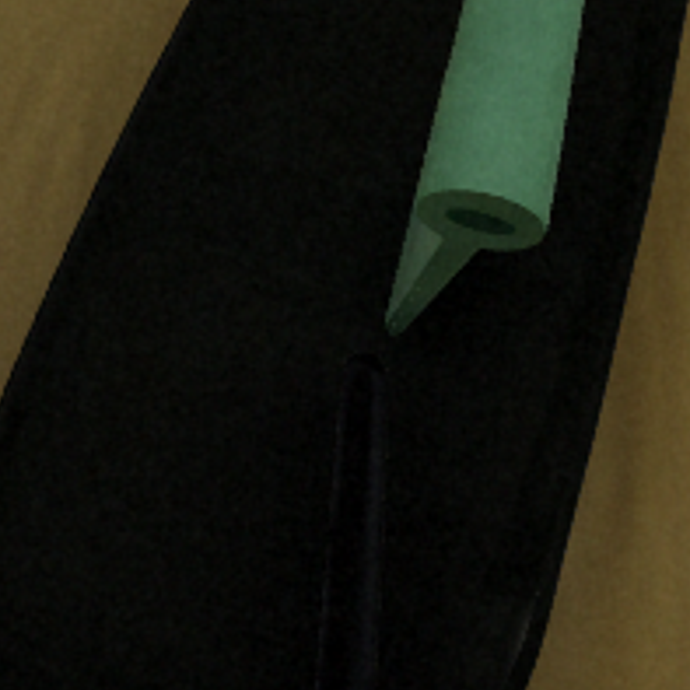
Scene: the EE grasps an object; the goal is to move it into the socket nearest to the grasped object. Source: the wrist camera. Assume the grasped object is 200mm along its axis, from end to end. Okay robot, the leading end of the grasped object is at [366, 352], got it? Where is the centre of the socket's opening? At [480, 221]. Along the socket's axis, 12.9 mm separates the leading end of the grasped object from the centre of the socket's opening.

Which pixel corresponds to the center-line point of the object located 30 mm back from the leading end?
[346, 625]
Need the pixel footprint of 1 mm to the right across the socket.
10.0
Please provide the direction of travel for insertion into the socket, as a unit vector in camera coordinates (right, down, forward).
[0.22, -0.90, 0.38]
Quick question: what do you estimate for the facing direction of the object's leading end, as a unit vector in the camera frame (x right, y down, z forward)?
[0.07, -0.99, 0.10]
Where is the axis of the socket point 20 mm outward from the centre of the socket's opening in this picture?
[438, 414]
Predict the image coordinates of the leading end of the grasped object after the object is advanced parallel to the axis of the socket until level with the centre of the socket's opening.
[393, 242]
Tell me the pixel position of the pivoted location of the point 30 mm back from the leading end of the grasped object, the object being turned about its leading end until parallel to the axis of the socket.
[296, 632]
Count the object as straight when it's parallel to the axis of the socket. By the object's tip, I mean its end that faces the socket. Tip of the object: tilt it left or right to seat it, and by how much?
Right by 8.9°
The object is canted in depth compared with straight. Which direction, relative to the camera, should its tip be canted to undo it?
Away from the camera
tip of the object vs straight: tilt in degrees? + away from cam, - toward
-16.6°
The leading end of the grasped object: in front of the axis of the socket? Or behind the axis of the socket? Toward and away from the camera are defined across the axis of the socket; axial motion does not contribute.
Behind
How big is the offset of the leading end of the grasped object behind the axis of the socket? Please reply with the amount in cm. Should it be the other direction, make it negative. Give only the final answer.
+1.03
